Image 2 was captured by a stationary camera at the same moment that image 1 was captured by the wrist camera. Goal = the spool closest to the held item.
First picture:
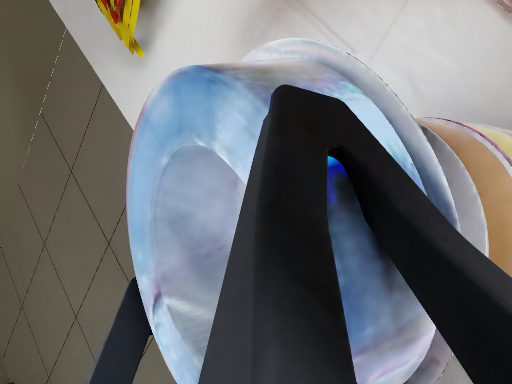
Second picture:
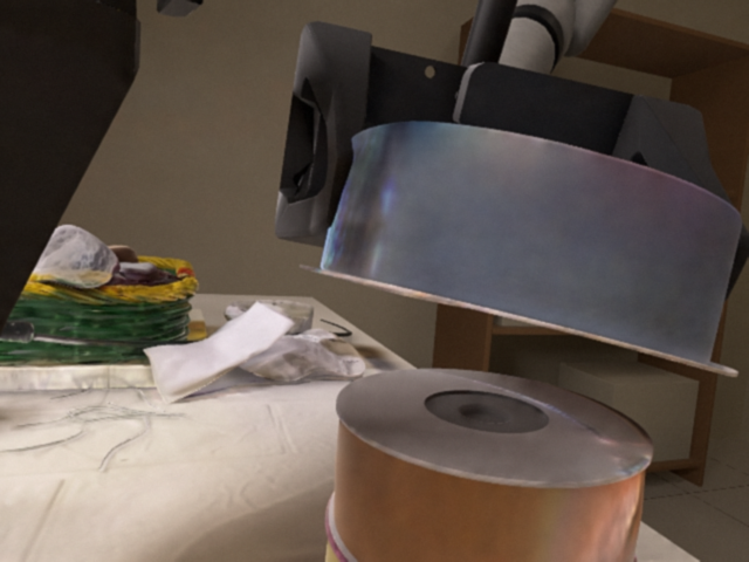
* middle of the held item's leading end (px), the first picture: (303, 230)
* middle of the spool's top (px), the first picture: (360, 239)
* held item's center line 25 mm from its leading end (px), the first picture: (218, 255)
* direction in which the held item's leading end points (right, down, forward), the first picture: [0.78, -0.17, 0.60]
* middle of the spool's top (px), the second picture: (484, 409)
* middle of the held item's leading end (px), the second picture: (491, 318)
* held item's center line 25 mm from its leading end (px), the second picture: (516, 207)
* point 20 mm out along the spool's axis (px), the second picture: (493, 323)
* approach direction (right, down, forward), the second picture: [-0.07, 0.99, 0.09]
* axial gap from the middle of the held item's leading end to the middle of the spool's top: 21.8 mm
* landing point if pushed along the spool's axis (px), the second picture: (482, 414)
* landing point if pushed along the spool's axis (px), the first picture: (358, 225)

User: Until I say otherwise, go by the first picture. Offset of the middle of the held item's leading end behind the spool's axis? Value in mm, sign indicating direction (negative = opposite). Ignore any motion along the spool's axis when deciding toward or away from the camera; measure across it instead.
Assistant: 0.0

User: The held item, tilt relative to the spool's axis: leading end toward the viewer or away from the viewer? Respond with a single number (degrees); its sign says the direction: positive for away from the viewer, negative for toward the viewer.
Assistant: -6

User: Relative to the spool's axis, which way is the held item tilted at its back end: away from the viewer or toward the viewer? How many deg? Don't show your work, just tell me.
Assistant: away, 6 degrees

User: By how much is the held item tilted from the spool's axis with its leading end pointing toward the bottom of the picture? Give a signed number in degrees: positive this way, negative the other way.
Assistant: -8

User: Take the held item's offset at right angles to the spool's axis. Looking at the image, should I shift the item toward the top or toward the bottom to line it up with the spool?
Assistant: Shift it toward the bottom of the image.

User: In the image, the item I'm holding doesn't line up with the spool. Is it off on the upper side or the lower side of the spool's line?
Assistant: upper

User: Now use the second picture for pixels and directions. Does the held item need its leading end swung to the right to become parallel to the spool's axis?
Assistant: yes

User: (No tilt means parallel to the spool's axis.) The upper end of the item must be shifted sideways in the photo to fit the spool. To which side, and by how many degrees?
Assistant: Left, 7°
